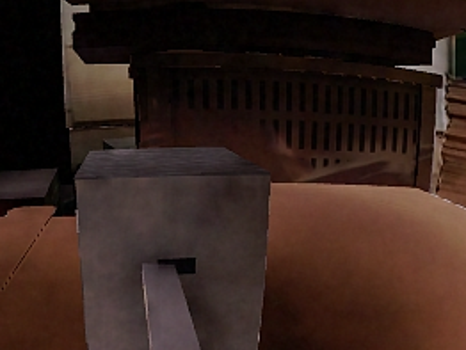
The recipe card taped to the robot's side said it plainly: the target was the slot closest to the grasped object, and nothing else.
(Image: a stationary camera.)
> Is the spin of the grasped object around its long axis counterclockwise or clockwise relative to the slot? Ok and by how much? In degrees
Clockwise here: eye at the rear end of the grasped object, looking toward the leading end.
Clockwise, 3°

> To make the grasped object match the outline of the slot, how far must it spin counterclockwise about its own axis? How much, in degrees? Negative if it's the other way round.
3

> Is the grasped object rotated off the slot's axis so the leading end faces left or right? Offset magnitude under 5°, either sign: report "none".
none

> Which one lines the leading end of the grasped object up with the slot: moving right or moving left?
Right

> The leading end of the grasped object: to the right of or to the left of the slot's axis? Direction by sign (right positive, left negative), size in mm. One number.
-3.5

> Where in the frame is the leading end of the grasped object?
(158,269)

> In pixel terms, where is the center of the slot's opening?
(176,266)

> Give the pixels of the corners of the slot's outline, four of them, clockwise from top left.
(157,259), (195,257), (195,273), (157,275)

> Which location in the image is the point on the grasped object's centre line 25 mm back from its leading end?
(171,333)

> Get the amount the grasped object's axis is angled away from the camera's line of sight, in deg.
21°

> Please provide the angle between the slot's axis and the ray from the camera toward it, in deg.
22°

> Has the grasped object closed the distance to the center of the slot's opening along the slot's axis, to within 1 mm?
Yes

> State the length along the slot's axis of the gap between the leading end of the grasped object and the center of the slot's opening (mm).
0.2 mm

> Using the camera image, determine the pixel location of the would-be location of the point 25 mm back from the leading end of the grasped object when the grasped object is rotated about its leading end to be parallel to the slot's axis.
(171,336)

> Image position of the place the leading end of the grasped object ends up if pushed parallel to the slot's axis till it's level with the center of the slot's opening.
(158,268)

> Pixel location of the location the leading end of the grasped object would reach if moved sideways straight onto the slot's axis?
(176,266)
